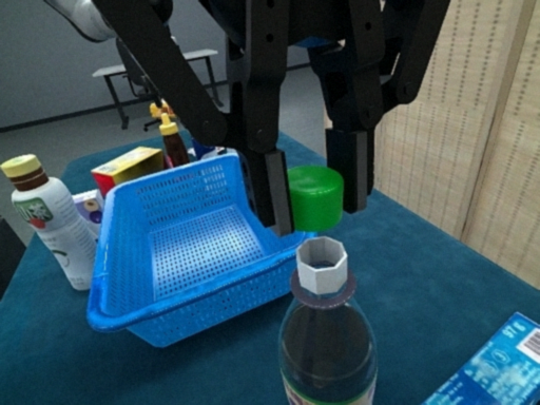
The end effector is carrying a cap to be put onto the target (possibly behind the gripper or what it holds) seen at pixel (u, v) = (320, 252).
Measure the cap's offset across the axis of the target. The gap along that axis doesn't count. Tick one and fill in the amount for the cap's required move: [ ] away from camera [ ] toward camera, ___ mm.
Toward camera, 9.1 mm
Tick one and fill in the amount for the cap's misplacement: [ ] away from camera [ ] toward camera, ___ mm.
Away from camera, 9.1 mm
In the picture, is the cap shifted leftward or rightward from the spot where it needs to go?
It's shifted leftward.
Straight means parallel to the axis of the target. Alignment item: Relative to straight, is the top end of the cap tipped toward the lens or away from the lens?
The top end is tipped 2.4° away from the lens.
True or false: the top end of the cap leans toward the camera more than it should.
False
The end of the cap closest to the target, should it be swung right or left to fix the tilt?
It should be swung right.
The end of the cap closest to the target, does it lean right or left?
It leans left.
